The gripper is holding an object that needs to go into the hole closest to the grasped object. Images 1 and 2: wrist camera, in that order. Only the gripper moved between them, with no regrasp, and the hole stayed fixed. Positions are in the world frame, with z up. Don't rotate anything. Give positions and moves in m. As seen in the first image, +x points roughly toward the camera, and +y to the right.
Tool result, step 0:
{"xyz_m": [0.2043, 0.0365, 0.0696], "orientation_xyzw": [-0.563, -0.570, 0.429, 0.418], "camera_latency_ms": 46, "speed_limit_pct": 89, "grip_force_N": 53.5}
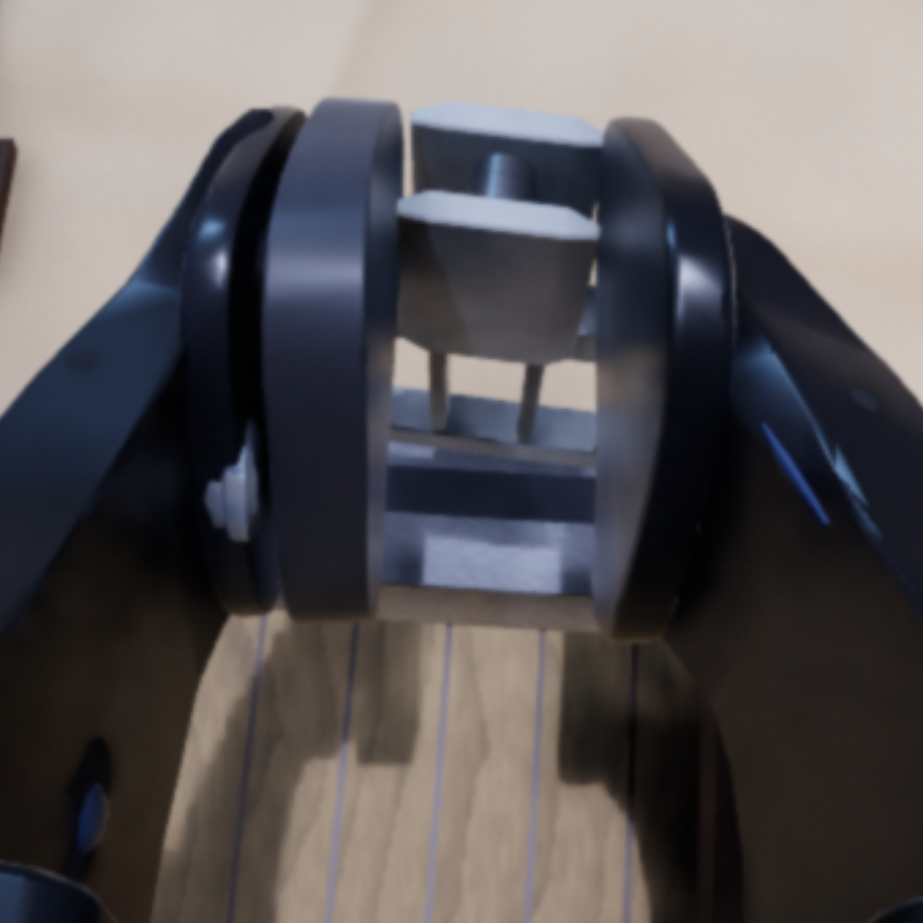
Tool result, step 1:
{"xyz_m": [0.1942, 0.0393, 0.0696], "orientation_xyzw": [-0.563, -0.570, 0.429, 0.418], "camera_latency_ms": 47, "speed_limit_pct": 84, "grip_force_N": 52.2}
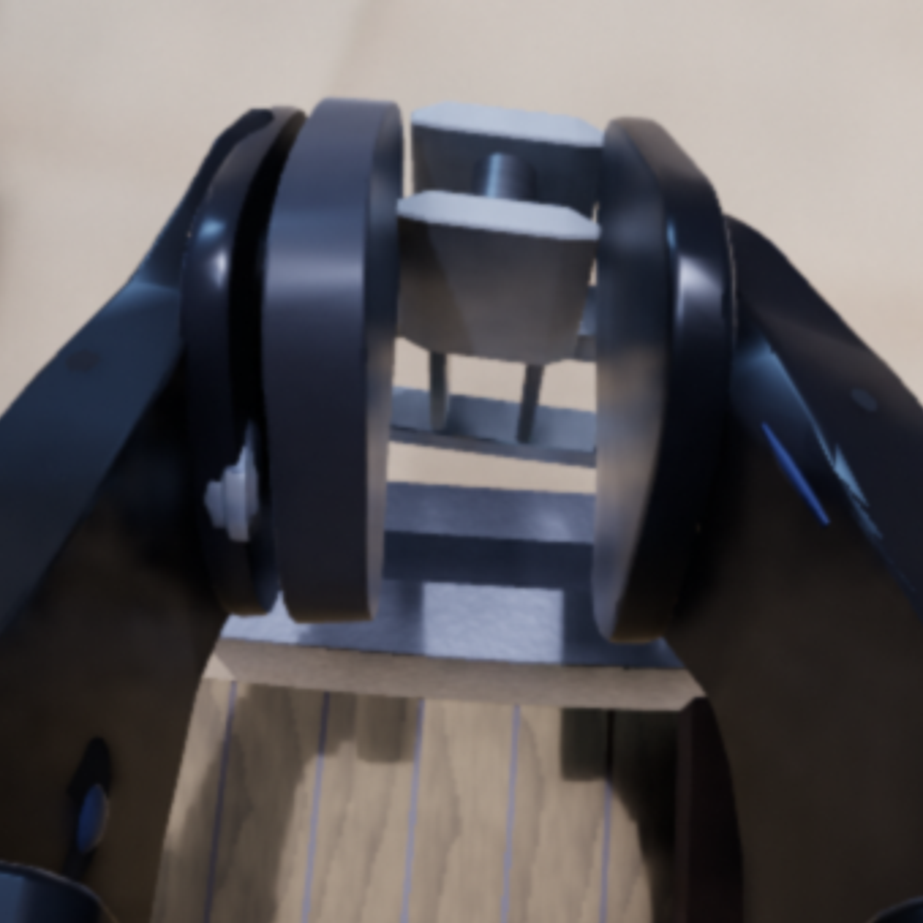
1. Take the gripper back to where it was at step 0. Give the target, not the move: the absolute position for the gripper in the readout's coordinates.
[0.2043, 0.0365, 0.0696]
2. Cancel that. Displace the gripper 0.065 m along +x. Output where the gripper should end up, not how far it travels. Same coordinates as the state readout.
[0.2592, 0.0393, 0.0696]
